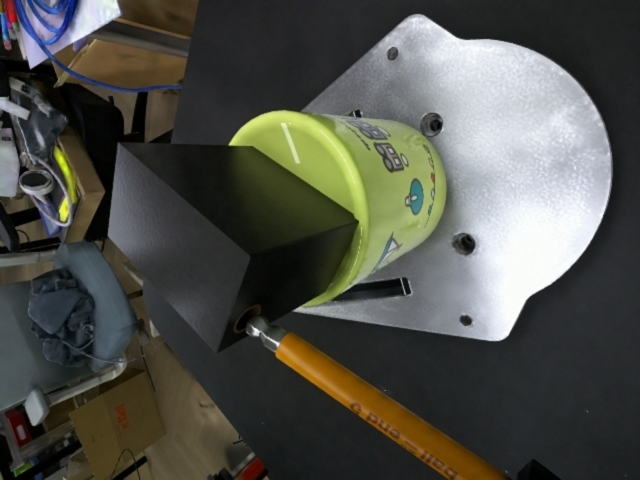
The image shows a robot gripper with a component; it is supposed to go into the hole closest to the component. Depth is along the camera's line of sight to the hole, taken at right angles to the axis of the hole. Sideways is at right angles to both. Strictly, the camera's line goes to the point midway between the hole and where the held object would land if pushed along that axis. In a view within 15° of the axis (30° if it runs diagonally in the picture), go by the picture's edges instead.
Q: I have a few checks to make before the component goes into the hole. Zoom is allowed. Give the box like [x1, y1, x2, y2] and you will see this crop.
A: [230, 270, 350, 390]
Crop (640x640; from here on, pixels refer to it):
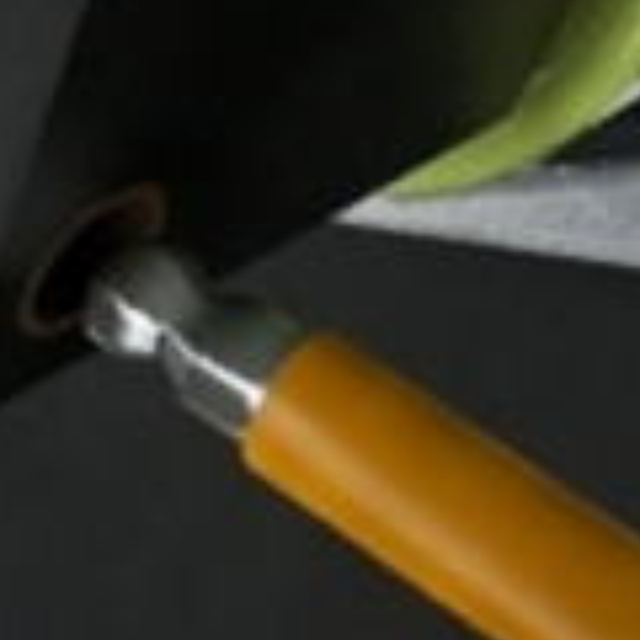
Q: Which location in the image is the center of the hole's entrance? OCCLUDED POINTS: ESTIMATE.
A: (94, 260)
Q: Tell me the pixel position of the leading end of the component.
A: (112, 275)
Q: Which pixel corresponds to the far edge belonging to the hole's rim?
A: (116, 281)
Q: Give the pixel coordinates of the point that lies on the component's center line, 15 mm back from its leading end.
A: (341, 432)
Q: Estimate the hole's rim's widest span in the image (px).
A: 164
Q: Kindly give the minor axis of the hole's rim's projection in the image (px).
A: 62
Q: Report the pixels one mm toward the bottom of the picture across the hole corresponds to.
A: 19.3
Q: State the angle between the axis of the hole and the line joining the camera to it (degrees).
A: 67
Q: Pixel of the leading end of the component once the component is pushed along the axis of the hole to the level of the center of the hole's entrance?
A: (86, 250)
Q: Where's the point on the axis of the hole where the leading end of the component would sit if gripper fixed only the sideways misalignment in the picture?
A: (119, 284)
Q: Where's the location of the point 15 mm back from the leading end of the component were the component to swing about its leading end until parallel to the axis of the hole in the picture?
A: (311, 468)
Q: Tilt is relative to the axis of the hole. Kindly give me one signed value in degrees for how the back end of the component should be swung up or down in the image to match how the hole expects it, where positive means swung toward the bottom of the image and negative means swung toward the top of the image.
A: +9°
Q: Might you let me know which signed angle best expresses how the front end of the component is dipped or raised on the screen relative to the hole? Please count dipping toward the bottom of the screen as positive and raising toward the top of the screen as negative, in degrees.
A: +9°
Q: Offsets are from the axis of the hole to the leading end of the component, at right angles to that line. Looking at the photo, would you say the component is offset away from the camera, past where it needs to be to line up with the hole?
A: No
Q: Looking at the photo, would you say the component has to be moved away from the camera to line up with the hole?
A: Yes
